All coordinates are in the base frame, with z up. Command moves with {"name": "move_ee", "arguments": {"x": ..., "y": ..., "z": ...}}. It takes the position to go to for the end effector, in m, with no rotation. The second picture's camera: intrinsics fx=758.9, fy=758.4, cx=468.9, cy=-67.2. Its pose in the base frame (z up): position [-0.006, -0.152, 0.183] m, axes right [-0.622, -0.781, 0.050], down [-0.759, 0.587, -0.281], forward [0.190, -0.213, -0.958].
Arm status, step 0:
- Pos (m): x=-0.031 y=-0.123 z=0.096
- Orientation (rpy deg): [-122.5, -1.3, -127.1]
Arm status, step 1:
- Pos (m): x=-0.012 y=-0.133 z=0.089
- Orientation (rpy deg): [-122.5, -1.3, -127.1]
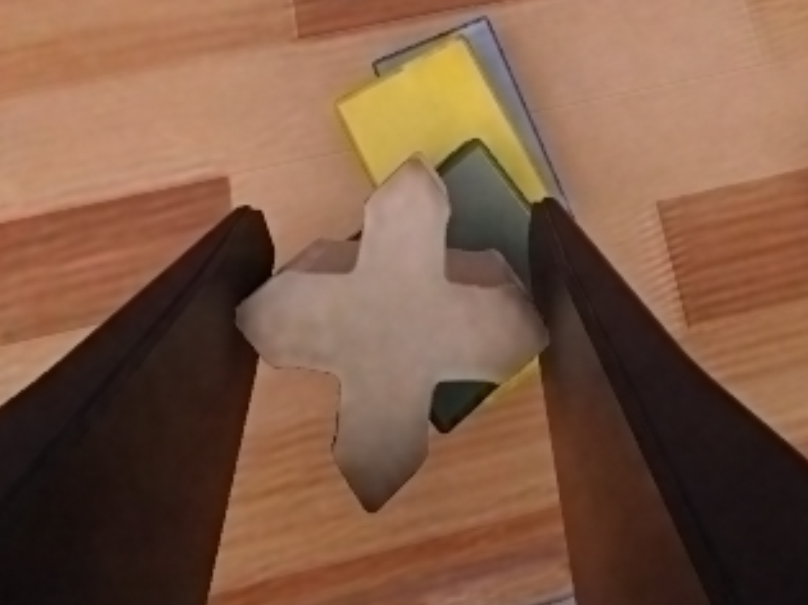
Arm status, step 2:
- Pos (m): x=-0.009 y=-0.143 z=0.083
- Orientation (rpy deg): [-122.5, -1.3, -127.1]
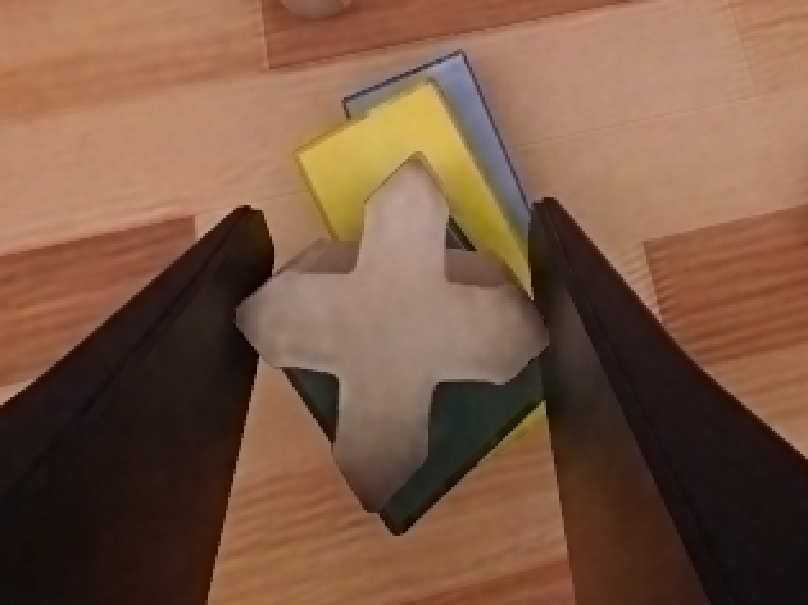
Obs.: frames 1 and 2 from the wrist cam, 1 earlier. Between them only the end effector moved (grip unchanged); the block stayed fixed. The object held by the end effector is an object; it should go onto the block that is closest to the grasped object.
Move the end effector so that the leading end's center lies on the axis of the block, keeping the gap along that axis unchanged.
{"name": "move_ee", "arguments": {"x": -0.018, "y": -0.138, "z": 0.083}}
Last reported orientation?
[-122.5, -1.3, -127.1]
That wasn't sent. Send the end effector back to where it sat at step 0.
{"name": "move_ee", "arguments": {"x": -0.031, "y": -0.123, "z": 0.096}}
